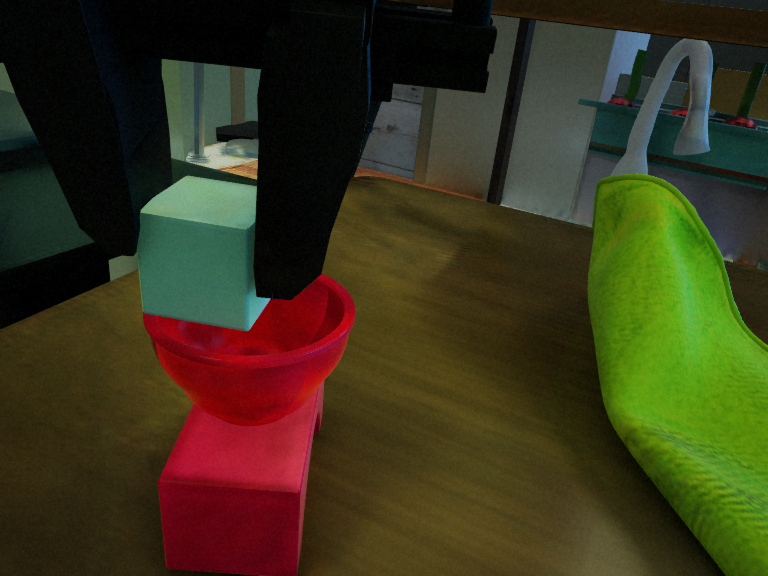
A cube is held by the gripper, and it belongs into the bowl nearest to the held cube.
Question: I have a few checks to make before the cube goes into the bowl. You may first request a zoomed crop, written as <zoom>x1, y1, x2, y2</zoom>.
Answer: <zoom>0, 100, 430, 530</zoom>
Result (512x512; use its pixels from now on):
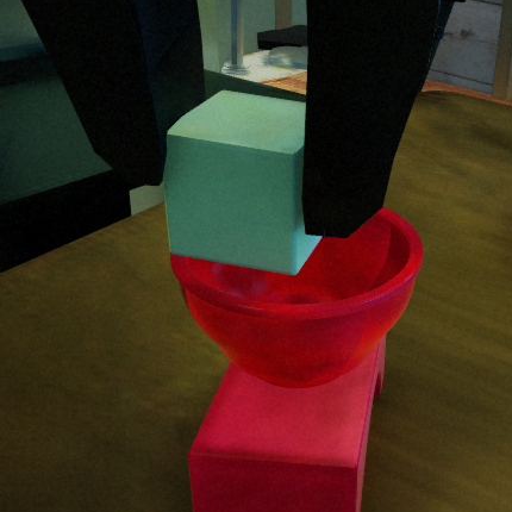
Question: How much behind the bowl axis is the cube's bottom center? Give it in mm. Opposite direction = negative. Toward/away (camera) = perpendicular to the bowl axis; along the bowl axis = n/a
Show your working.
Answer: Bottom at (258, 235), bowl at (301, 241)
Gap along the axis ≈ 2.5 mm
Pushed straight in, it lands at (259, 247)
Its miss has a component of 4.7 px toward the viewer
Scale that way ≈ 2.57 px/mm
Offset = 4.7 / 2.57 = 1.8 mm
So: -1.8
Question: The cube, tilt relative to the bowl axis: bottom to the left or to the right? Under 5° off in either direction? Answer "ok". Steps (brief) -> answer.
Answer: Bottom at (258, 235)
20 mm back along its center line: (255, 135)
If it were straight, that would be at (255, 134)
The difference has a component of 0.7 px to the right
At about 5.99 px/mm, that's 0.7 / 5.99 = 0.1 mm
Its upper end leans asin(0.1 / 20) = 0° that way
So: ok
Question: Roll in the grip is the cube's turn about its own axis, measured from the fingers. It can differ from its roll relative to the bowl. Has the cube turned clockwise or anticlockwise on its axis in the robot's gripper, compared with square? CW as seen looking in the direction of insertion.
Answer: clockwise
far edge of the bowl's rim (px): (297, 194)
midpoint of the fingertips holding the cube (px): (257, 161)
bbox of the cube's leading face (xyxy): [167, 198, 337, 279]
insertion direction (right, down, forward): [-0.10, 0.89, 0.45]
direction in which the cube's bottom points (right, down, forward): [-0.11, 0.88, 0.47]
